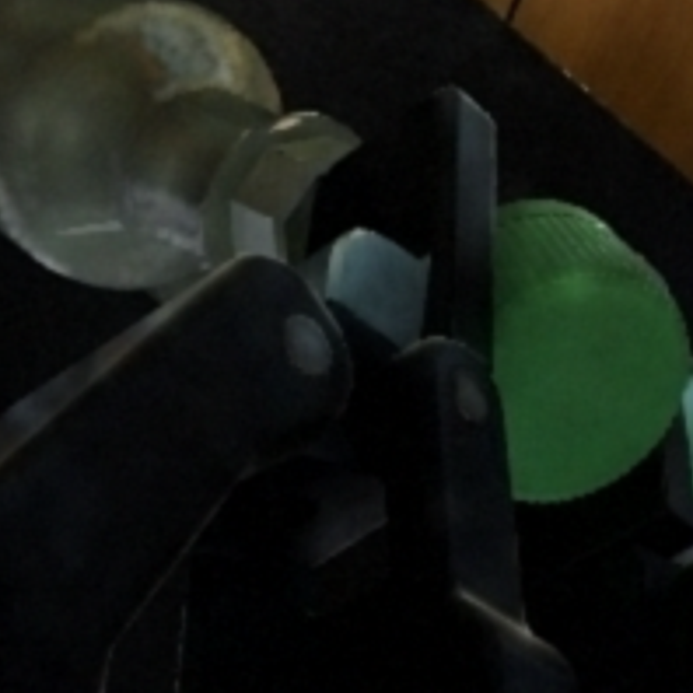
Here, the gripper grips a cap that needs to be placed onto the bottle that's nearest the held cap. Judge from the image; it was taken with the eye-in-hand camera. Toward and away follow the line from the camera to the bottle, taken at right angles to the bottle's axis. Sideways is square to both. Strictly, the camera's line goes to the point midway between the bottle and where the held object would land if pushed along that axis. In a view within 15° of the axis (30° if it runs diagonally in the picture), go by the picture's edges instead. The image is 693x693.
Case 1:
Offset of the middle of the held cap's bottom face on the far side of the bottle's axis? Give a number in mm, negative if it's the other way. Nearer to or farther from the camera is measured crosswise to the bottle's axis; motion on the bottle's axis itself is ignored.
-0.1
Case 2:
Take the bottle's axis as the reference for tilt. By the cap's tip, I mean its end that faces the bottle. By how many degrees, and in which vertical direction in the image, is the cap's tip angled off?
16° up
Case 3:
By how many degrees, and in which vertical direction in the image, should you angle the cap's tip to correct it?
16° down
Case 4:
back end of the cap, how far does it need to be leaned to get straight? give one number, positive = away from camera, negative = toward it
+8°
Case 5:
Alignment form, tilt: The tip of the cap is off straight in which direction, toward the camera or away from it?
The tip is off straight by 8° away from the camera.
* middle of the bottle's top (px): (346, 235)
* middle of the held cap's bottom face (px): (518, 313)
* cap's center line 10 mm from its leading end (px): (553, 361)
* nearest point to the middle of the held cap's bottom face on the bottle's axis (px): (518, 313)
